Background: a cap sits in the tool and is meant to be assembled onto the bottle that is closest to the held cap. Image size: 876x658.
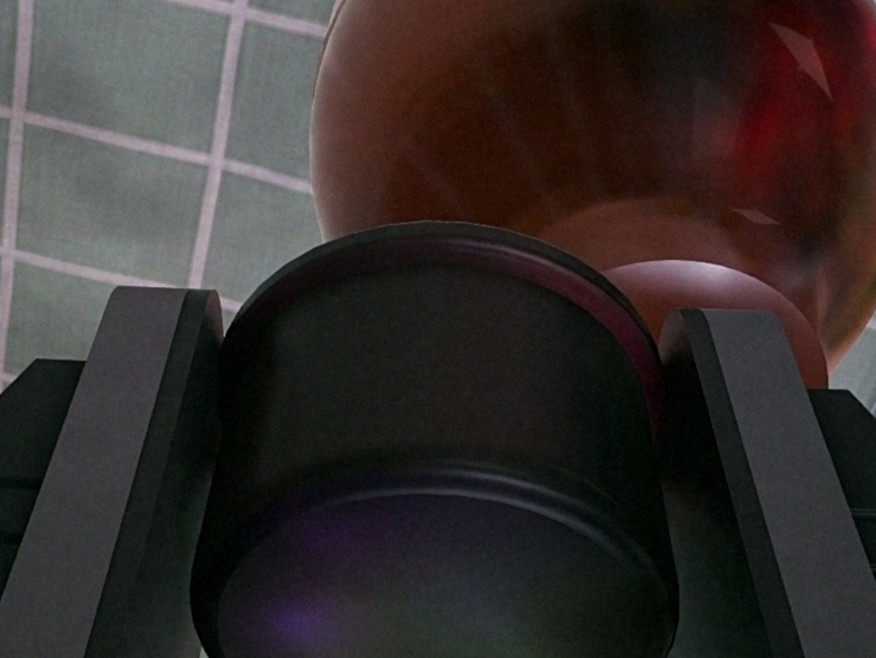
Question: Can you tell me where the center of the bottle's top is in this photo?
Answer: (657, 403)
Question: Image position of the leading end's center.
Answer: (438, 400)
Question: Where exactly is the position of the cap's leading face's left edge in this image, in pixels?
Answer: (222, 417)
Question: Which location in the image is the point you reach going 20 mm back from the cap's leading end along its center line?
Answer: (432, 626)
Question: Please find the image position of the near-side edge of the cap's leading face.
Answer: (405, 219)
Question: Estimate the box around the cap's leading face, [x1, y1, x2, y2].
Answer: [218, 218, 662, 545]
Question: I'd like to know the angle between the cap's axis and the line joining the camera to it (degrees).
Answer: 43.9°
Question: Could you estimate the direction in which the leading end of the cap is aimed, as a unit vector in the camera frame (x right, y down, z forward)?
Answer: [0.04, -0.59, 0.81]
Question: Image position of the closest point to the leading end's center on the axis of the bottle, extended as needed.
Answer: (664, 431)
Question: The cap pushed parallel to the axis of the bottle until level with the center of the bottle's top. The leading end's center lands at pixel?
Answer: (439, 373)
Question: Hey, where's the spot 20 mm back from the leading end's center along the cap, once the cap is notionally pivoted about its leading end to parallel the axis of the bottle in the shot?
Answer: (433, 603)
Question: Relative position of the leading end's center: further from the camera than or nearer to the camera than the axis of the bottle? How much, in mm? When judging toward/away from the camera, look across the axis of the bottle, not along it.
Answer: nearer, 5 mm
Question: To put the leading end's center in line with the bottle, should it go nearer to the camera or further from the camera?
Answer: further
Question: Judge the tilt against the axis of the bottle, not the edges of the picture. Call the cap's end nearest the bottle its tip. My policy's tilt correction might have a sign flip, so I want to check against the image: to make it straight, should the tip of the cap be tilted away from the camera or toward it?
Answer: The tip should be tilted away from the camera.
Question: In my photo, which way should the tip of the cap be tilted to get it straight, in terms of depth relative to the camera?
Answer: Away from the camera
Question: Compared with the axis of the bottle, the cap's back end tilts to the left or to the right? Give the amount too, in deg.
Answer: left, 0.9°
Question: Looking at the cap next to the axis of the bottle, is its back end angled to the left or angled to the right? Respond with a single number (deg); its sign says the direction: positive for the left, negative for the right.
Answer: 0.9
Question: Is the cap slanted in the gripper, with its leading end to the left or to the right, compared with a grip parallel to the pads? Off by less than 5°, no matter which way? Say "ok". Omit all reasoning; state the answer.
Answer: ok
